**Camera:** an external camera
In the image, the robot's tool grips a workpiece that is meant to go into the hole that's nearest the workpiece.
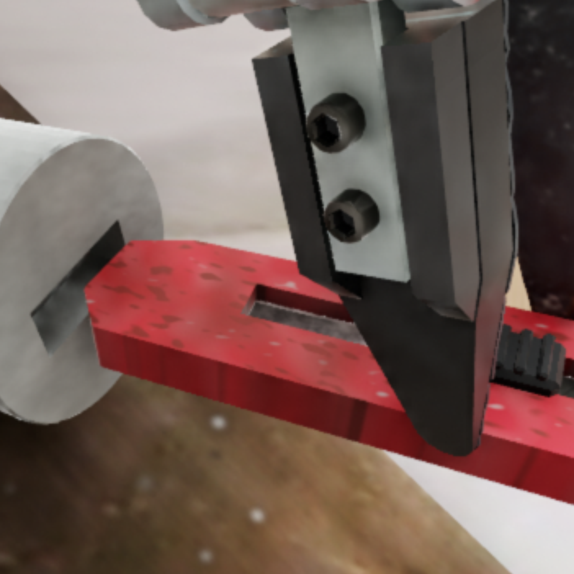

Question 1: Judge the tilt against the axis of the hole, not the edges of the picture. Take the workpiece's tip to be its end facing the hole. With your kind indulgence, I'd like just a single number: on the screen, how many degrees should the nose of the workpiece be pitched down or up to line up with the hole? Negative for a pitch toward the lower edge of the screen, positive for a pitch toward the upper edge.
+2°

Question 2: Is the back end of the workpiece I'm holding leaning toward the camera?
No.

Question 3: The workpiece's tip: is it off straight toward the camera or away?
Toward, by 10°.

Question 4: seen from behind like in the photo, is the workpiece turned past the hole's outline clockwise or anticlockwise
clockwise

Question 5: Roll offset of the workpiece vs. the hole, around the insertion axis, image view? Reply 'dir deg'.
cw 4

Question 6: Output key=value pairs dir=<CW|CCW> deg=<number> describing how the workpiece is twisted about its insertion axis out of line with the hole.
dir=CW deg=4
